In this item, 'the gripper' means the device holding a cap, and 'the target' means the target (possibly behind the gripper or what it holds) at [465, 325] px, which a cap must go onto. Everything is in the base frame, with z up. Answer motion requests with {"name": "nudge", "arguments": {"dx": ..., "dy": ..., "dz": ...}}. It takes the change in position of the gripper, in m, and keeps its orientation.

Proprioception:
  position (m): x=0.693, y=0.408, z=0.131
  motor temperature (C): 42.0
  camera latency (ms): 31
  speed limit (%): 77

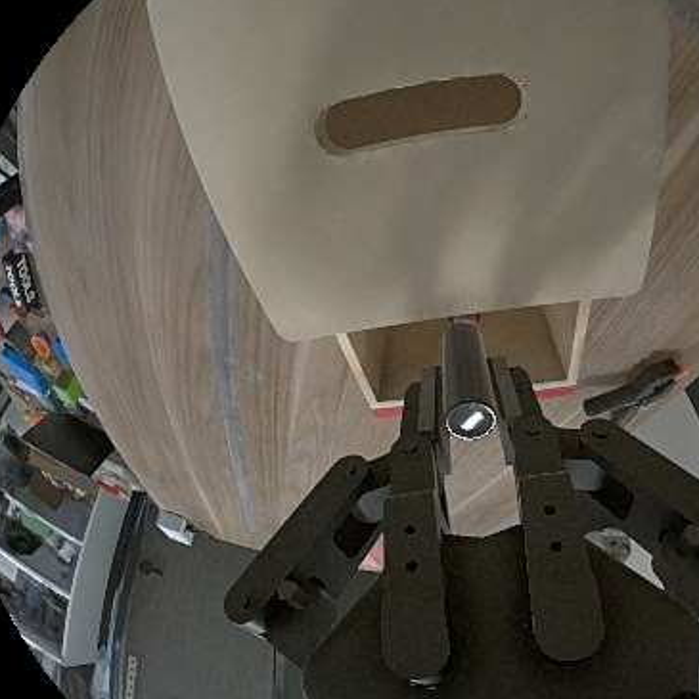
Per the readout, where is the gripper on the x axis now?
0.693 m
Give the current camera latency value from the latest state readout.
31 ms
